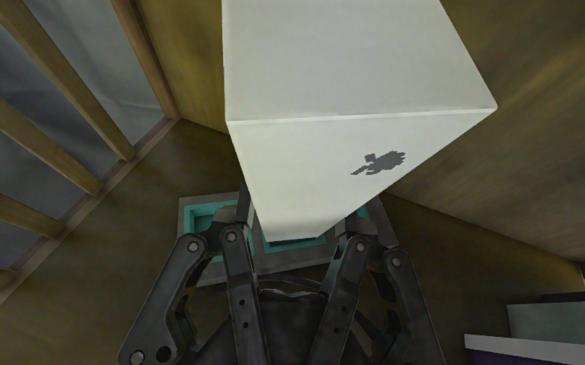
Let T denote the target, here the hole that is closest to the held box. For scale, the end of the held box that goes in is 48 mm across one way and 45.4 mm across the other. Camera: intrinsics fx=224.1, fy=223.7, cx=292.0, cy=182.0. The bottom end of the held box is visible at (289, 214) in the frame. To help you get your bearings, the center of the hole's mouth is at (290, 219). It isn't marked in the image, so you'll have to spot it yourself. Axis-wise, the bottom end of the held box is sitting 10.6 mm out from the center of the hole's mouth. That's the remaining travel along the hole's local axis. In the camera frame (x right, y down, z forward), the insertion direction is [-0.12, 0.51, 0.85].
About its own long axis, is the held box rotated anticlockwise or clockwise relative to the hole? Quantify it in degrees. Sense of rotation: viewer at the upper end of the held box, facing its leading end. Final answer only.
Clockwise, 4°
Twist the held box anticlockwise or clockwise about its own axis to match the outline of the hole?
Anticlockwise
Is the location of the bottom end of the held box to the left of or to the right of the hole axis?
Left
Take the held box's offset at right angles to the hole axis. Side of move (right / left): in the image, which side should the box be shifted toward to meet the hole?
Right
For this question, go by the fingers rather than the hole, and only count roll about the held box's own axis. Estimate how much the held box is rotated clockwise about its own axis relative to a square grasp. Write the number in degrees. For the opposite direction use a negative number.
-10
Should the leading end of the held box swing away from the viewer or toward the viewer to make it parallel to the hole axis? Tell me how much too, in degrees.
Toward, 10°
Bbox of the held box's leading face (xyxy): [261, 189, 318, 242]
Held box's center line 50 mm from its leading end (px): (293, 198)
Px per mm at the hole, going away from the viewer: 1.0
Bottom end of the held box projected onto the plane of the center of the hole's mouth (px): (288, 218)
